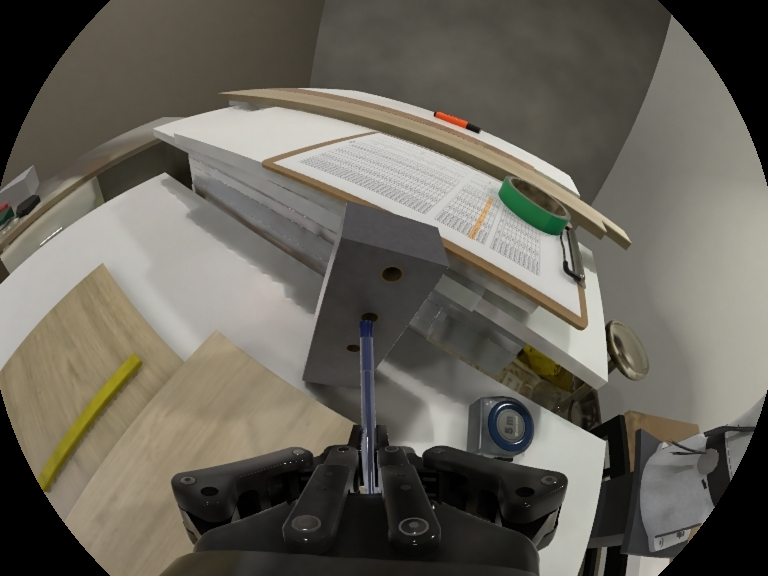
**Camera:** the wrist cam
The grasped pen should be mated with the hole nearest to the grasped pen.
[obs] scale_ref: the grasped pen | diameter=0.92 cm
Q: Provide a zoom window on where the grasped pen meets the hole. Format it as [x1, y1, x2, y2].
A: [310, 280, 410, 380]
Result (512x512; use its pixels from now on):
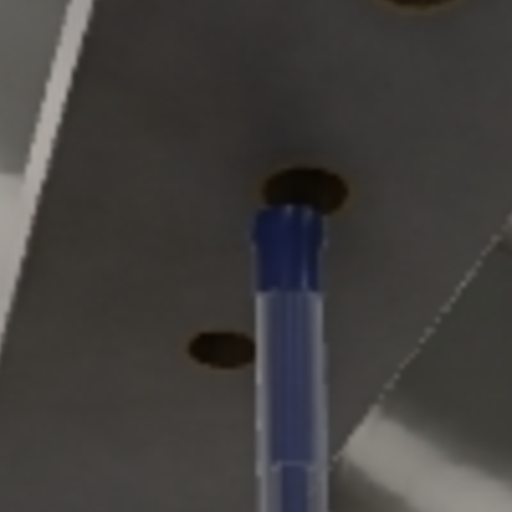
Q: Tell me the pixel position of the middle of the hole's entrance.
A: (305, 193)
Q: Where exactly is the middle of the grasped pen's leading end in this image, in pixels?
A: (287, 218)
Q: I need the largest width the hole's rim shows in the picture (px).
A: 86 px
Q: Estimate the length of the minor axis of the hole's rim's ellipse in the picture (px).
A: 51 px
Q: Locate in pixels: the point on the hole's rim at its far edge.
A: (304, 218)
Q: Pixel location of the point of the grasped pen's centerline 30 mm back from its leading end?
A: (292, 466)
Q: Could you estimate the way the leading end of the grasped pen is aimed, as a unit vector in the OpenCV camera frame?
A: [-0.04, -0.88, 0.47]
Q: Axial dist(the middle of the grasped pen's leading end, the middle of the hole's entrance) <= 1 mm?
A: no
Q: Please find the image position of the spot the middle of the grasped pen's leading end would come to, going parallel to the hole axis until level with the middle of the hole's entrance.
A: (288, 181)
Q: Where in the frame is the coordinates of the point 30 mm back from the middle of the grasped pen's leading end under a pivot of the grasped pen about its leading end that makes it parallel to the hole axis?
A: (284, 442)
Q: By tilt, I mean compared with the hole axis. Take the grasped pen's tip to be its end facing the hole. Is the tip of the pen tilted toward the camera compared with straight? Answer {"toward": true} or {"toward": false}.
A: {"toward": true}
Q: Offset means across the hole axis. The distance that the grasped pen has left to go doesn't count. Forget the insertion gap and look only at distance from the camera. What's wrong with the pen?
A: Too close to the camera.
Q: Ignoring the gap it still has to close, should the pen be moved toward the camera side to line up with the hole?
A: No
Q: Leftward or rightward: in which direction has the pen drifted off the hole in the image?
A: Leftward
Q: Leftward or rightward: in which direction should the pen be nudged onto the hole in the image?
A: Rightward
